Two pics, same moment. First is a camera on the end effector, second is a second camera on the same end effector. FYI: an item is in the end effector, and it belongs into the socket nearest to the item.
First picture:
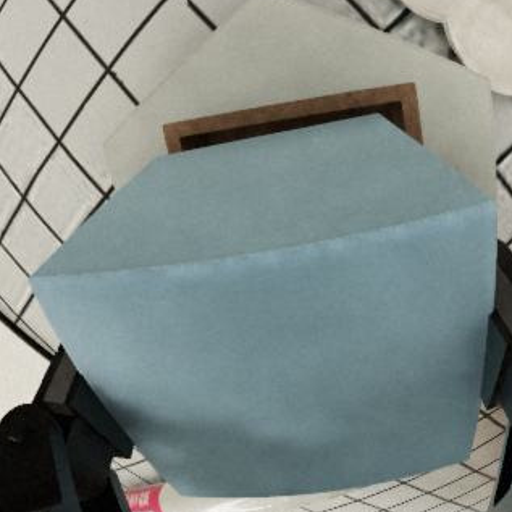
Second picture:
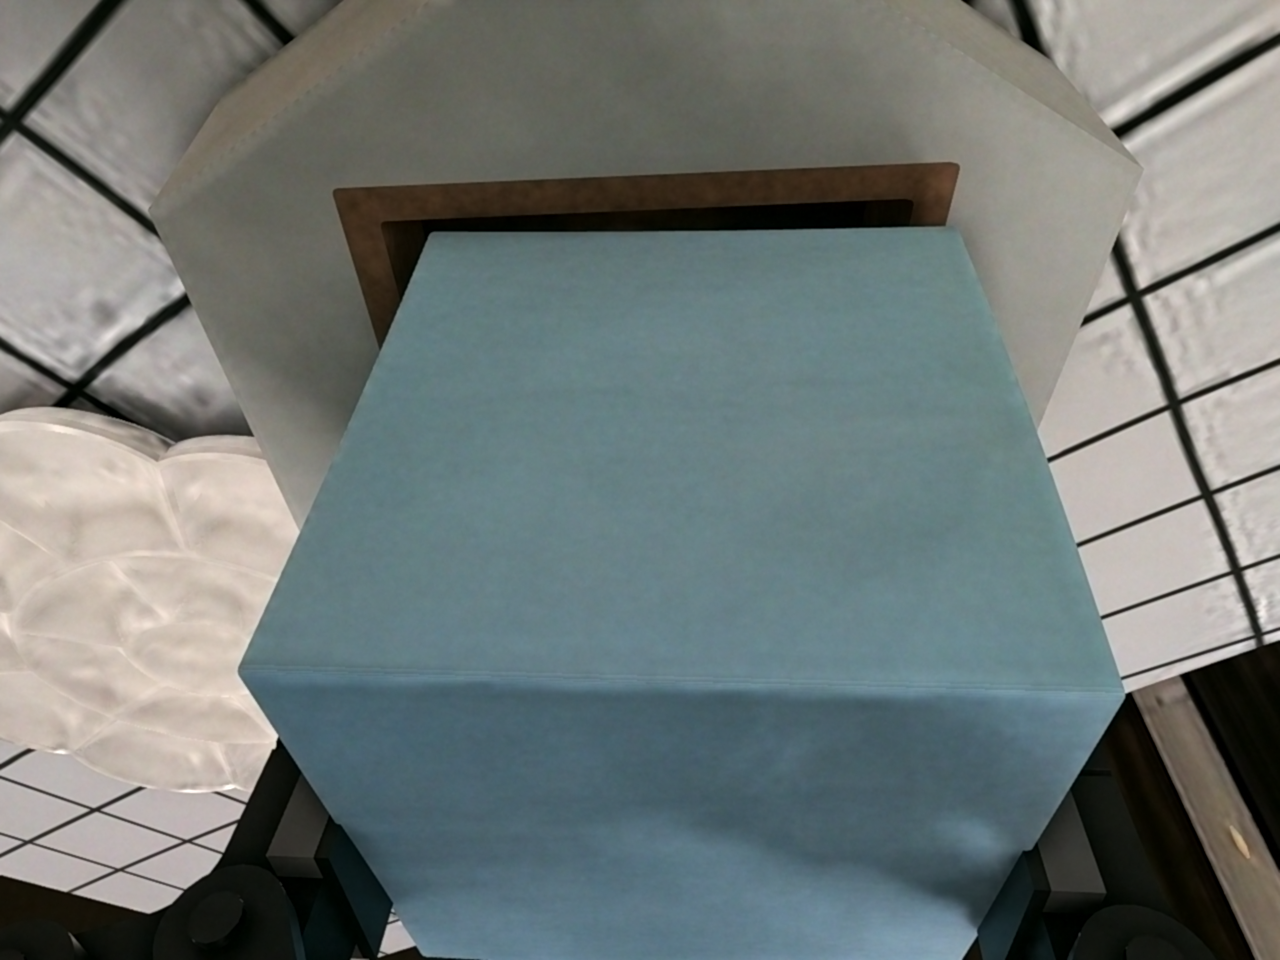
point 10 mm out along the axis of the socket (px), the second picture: (654, 448)
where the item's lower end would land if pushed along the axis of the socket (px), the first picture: (289, 230)
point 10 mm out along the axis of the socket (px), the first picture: (304, 238)
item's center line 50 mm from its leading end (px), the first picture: (290, 342)
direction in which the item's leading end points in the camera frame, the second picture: [0.07, -0.71, 0.71]
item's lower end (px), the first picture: (287, 237)
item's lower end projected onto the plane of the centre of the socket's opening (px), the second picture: (687, 400)
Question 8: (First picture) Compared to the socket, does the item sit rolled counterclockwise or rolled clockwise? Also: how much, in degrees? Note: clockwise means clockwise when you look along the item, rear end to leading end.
counterclockwise, 1 deg
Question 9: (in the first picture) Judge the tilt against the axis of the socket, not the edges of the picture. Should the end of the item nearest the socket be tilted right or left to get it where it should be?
right
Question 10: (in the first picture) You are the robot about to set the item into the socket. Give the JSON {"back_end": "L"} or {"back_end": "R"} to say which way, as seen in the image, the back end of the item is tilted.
{"back_end": "R"}
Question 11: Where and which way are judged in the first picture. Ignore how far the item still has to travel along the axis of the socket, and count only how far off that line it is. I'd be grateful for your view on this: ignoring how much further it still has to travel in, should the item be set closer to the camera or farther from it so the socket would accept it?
closer
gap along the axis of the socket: 0.57 cm
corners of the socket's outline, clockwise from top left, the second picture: (379, 220), (914, 198), (841, 536), (467, 552)
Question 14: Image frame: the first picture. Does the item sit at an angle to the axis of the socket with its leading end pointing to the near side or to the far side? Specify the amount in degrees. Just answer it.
0 deg
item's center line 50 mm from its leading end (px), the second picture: (678, 689)
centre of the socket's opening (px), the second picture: (651, 406)
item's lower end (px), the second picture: (689, 423)
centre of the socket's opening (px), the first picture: (305, 224)
